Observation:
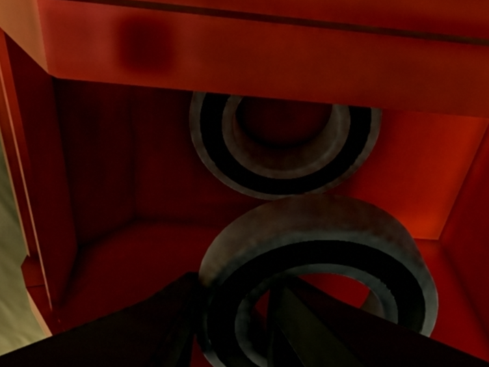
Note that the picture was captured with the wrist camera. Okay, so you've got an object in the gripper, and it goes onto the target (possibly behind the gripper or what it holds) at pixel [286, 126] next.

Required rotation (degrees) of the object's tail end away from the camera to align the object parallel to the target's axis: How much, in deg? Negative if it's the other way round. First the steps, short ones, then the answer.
If it were straight, the object would be seen about 49° from end-on
It's seen about 44° from end-on
Its tail end leans 49 - 44 = 5° closer to the camera, so its leading end points farther from the camera
Answer: 5
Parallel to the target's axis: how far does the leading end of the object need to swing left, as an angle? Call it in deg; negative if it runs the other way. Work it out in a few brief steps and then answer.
Leading end at (309, 285)
10 mm back along its center line: (314, 316)
If it were straight, that would be at (314, 318)
The difference has a component of 0.6 px right
At about 4.36 px/mm, that's 0.6 / 4.36 = 0.1 mm
Its tail end leans asin(0.1 / 10) = 1° that way, so its leading end points left
Answer: -1
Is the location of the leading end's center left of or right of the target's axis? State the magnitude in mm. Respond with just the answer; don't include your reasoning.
right, 0.4 mm
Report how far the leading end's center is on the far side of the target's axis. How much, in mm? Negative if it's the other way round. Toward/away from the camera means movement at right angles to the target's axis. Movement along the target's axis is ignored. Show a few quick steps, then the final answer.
Leading end at (309, 285), target at (286, 126)
Gap along the axis ≈ 37.7 mm
Pushed straight on, it lands at (296, 192)
Its miss has a component of 66.5 px farther from the camera
Scale that way ≈ 2.78 px/mm
Offset = 66.5 / 2.78 = 23.9 mm
Answer: 23.9
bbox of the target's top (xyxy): [188, 30, 383, 202]
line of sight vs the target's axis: 30 degrees
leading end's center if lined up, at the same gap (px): (297, 211)
